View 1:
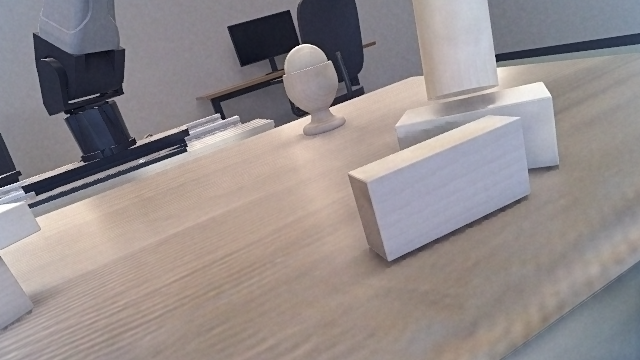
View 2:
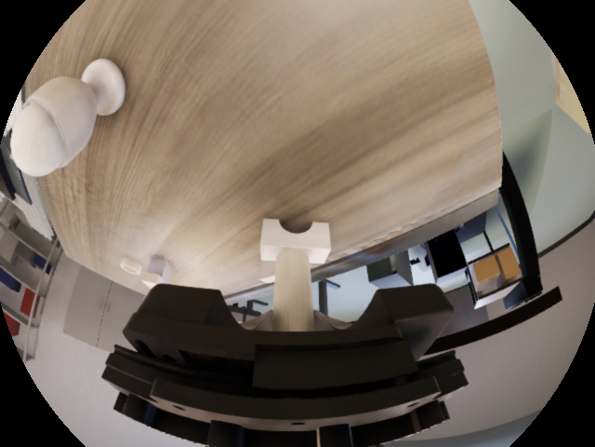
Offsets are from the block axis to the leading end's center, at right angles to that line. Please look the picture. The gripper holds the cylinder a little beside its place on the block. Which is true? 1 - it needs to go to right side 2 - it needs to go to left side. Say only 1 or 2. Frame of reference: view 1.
1
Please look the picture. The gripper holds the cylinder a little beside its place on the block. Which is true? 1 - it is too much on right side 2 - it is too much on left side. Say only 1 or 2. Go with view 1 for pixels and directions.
2
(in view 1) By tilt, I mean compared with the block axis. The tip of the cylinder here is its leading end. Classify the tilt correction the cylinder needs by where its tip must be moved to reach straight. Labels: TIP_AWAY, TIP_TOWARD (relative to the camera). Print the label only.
TIP_AWAY
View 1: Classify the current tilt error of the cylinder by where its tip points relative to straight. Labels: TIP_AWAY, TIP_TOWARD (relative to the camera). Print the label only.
TIP_TOWARD
